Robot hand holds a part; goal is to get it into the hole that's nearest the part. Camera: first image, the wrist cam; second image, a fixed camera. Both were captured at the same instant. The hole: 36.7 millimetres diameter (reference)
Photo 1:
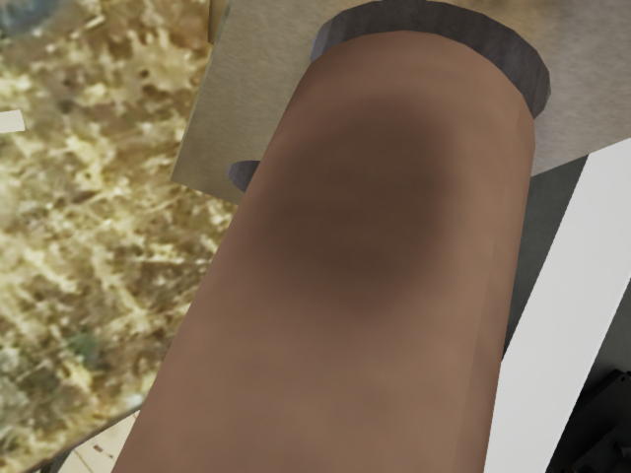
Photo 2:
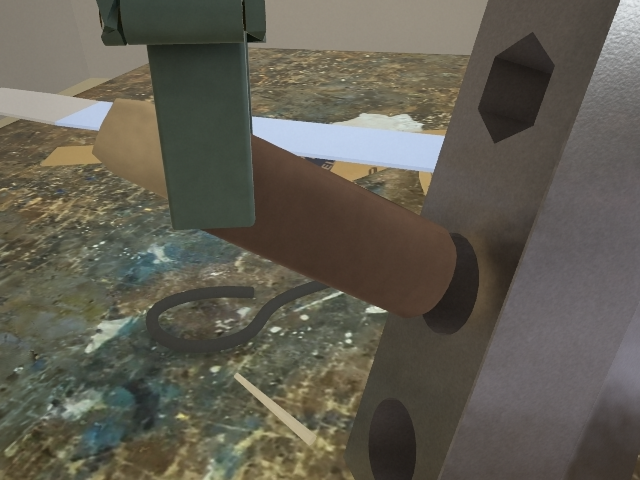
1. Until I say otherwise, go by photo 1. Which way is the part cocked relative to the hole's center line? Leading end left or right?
right
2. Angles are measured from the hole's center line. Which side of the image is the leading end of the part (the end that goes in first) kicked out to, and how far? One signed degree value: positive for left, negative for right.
-2°
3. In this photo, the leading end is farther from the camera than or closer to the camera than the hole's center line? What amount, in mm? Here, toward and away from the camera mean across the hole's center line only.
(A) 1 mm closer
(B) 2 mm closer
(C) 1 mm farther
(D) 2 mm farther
B
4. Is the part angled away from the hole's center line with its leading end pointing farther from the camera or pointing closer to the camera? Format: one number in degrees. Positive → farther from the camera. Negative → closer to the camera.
15
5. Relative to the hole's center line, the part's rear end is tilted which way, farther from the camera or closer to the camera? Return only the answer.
closer
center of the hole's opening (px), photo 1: (424, 83)
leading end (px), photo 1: (413, 116)
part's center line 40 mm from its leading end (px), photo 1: (335, 362)
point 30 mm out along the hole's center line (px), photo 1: (378, 264)
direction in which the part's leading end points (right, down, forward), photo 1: [0.31, -0.81, 0.51]
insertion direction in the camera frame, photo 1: [0.27, -0.93, 0.27]
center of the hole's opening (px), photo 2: (446, 283)
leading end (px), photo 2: (429, 275)
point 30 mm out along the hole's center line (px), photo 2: (372, 273)
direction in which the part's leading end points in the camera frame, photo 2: [0.87, 0.39, 0.30]
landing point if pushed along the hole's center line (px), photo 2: (446, 278)
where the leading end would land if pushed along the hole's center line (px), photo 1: (424, 76)
